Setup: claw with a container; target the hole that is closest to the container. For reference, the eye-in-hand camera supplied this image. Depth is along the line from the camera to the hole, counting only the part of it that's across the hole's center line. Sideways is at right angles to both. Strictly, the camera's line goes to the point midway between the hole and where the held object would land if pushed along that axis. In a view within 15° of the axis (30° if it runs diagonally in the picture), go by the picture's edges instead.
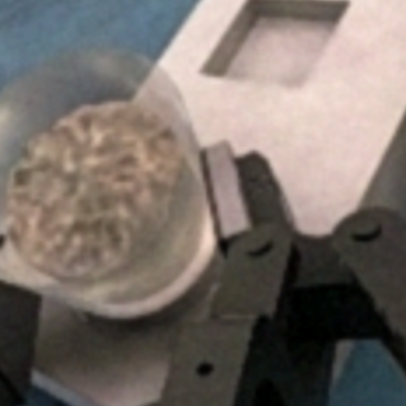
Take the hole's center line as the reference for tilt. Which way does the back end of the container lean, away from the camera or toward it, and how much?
Toward the camera, 9.4 degrees.
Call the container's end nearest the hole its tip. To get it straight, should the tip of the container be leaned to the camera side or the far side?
Lean it 9.4° to the camera side.
